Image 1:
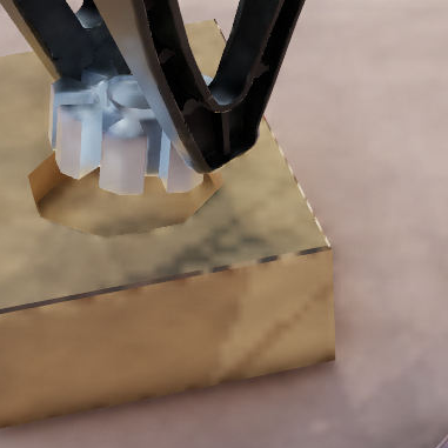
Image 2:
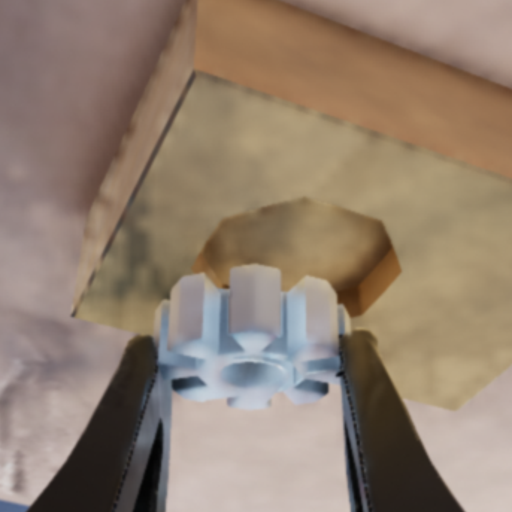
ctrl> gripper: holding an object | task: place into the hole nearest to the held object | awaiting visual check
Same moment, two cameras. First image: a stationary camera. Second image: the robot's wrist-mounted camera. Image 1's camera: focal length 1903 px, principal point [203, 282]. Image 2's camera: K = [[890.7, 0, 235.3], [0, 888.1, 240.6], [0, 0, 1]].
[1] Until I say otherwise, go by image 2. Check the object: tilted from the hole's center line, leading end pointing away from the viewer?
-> No

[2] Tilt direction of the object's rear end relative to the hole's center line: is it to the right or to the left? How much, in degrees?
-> 2 degrees left

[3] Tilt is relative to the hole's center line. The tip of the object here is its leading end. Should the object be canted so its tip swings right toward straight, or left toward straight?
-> Left

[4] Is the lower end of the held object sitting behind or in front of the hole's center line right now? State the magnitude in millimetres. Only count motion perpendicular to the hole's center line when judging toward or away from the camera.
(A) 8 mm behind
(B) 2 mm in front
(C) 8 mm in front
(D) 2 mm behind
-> B

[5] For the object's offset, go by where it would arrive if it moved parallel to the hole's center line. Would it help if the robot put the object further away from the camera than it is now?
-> Yes
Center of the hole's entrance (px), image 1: [125, 179]
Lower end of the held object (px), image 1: [136, 154]
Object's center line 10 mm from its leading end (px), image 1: [140, 104]
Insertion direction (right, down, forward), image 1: [0.07, 0.80, 0.60]
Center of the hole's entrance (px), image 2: [296, 270]
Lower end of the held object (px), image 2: [252, 310]
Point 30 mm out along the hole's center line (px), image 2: [304, 417]
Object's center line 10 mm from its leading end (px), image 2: [251, 364]
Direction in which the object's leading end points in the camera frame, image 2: [0.02, -0.85, 0.52]
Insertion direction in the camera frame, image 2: [0.00, -0.75, 0.66]
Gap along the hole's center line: 10 mm
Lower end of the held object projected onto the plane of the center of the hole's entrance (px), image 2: [252, 263]
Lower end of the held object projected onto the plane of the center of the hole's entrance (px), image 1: [141, 200]
